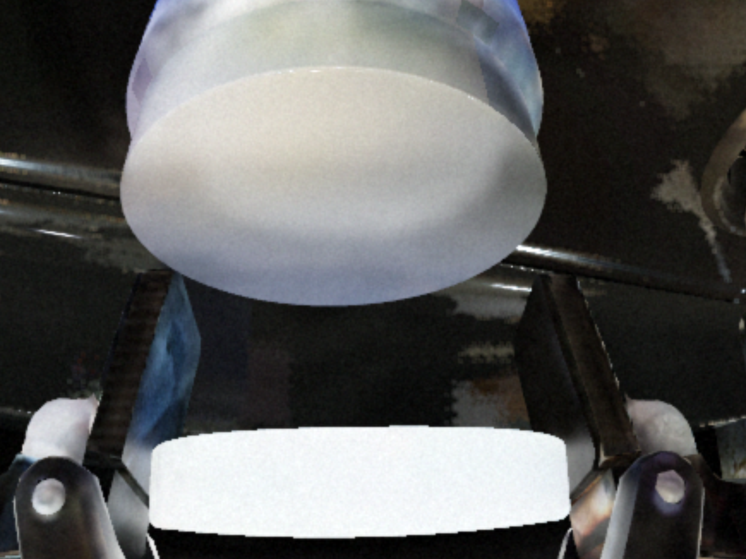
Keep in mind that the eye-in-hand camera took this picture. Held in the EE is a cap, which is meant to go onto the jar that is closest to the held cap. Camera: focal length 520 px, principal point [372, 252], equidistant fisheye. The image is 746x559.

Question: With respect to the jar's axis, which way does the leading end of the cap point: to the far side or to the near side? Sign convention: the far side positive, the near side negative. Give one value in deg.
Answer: 4

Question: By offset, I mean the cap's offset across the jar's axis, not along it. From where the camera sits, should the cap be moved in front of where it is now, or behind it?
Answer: in front

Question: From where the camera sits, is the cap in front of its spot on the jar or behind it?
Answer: behind

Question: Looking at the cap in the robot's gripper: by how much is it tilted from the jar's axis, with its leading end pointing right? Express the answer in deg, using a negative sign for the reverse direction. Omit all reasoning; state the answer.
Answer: 1

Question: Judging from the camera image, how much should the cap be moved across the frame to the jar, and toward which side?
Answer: 3 mm toward the left
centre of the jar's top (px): [333, 230]
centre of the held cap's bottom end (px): [358, 466]
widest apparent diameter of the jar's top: 430 px
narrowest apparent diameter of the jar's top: 236 px
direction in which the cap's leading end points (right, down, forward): [-0.03, -0.85, 0.52]
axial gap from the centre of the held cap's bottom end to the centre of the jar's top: 30 mm
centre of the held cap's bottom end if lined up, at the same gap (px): [336, 452]
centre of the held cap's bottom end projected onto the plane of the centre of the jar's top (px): [353, 300]
